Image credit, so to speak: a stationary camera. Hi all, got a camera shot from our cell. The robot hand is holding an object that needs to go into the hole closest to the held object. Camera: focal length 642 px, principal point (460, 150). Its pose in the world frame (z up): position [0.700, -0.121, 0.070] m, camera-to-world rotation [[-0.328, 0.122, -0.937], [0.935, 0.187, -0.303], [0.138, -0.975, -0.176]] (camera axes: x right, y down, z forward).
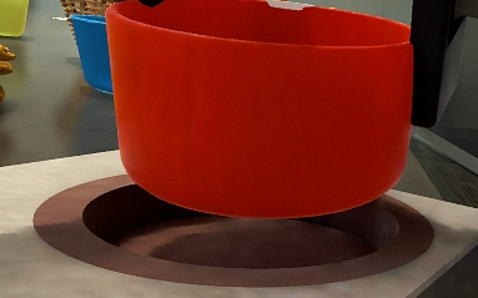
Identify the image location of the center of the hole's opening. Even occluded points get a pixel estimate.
(252, 212)

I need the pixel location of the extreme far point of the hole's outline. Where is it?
(257, 176)

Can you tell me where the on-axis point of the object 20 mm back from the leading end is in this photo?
(274, 82)

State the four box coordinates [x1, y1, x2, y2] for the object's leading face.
[131, 132, 396, 223]

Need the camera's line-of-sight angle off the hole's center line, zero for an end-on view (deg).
73 deg

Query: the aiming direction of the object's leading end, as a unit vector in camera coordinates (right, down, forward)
[-0.12, 0.94, 0.30]

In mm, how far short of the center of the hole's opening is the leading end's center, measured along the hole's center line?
8 mm

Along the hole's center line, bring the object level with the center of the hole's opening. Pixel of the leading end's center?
(268, 204)

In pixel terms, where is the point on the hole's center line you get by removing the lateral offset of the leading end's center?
(255, 177)

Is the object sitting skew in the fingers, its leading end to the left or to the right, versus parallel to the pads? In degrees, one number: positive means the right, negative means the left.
5

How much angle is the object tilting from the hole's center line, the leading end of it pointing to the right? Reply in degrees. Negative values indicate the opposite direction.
3

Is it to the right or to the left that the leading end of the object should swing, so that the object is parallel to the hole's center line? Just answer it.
left

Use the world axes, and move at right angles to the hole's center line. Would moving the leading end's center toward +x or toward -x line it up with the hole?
+x

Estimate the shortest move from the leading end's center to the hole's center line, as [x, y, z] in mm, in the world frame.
[7.7, 1.6, 0.0]

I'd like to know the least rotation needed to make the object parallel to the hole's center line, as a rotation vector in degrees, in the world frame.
[2, -7, 0]

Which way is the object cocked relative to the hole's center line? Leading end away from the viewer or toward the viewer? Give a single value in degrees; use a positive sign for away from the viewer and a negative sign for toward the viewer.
7

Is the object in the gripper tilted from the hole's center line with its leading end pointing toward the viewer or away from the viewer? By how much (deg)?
away, 7 deg

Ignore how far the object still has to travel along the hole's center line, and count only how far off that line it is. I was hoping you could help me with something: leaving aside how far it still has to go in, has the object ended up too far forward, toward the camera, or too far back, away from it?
back
